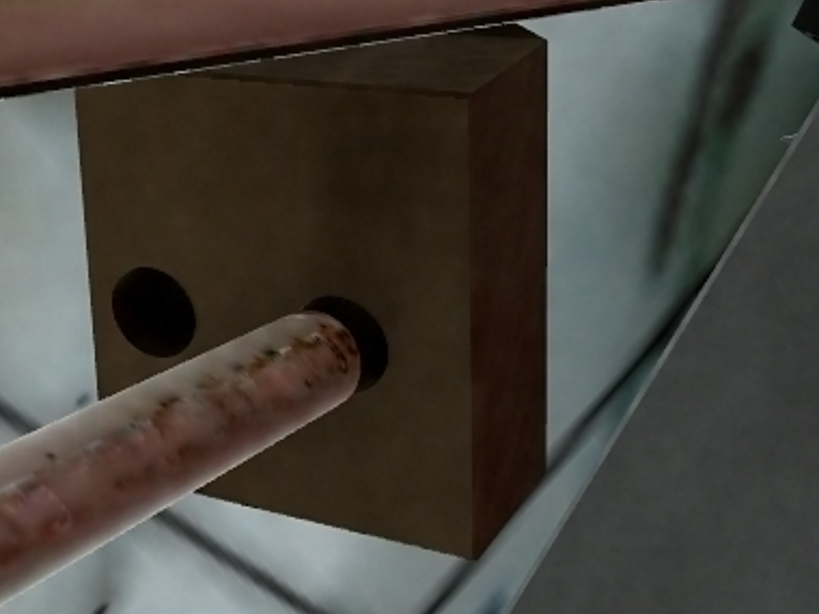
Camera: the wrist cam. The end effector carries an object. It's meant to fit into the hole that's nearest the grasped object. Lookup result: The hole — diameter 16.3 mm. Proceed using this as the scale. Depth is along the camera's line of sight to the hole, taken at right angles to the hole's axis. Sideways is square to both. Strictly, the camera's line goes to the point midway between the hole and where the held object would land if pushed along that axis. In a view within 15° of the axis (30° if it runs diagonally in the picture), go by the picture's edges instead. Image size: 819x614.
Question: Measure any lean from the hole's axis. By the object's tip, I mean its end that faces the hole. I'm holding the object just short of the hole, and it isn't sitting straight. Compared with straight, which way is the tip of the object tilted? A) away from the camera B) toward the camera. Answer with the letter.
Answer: A

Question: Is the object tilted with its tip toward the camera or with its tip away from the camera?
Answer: It's tilted 8° with its tip away from the camera.

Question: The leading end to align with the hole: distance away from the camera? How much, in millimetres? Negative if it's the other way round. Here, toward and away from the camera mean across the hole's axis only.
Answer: 4

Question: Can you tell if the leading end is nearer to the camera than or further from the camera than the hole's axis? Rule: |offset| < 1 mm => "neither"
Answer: Nearer

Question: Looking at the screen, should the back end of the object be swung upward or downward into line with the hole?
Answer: downward

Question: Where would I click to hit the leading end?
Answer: [314, 359]

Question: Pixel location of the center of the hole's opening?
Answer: [339, 344]

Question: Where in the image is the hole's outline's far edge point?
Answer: [306, 372]

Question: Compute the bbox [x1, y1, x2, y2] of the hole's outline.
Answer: [291, 295, 387, 393]

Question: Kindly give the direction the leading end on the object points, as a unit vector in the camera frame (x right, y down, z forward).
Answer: [0.56, -0.12, 0.82]

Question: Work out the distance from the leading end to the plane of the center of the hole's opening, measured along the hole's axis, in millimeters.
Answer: 13
